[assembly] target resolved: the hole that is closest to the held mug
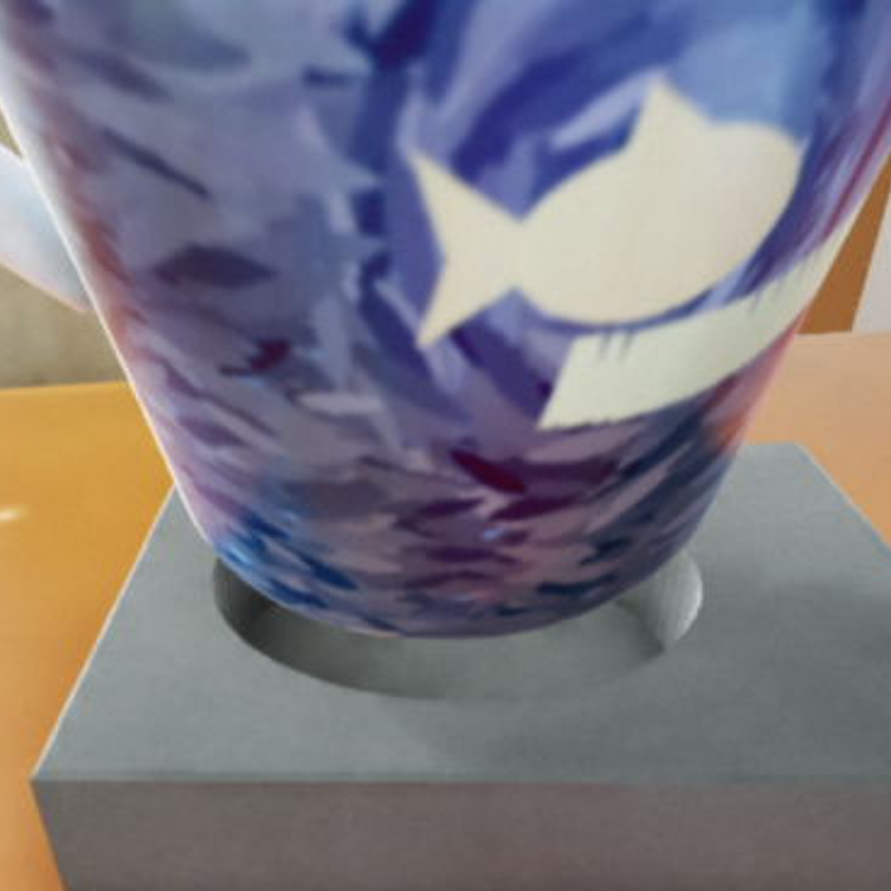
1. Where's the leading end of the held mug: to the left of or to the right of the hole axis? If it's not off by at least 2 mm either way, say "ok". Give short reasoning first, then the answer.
Lower end at [444, 466], hole at [452, 564]
Gap along the axis ≈ 18.7 mm
Pushed straight in, it lands at [440, 598]
Its miss has a component of 10.7 px left
Scale that way ≈ 7.0 px/mm
Offset = 10.7 / 7.0 = 1.5 mm
Final answer: ok

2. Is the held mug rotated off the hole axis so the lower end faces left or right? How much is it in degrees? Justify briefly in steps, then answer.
Lower end at [444, 466]
30 mm back along its center line: [447, 214]
If it were straight, that would be at [452, 191]
The difference has a component of 4.0 px left
At about 9.63 px/mm, that's 4.0 / 9.63 = 0.4 mm
Its back end leans asin(0.4 / 30) = 1° that way, so its lower end points right
Final answer: 1° right

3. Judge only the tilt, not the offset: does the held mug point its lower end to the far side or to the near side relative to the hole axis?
far side

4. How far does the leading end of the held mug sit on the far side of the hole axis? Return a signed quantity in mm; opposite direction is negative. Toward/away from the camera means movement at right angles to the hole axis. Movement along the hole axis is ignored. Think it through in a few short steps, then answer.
Lower end at [444, 466], hole at [452, 564]
Gap along the axis ≈ 18.7 mm
Pushed straight in, it lands at [440, 598]
Its miss has a component of 33.7 px to the near side
Scale that way ≈ 3.3 px/mm
Offset = 33.7 / 3.3 = 10.2 mm
Final answer: -10.2

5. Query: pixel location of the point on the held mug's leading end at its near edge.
[438, 649]

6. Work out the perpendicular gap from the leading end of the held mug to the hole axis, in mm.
10.3
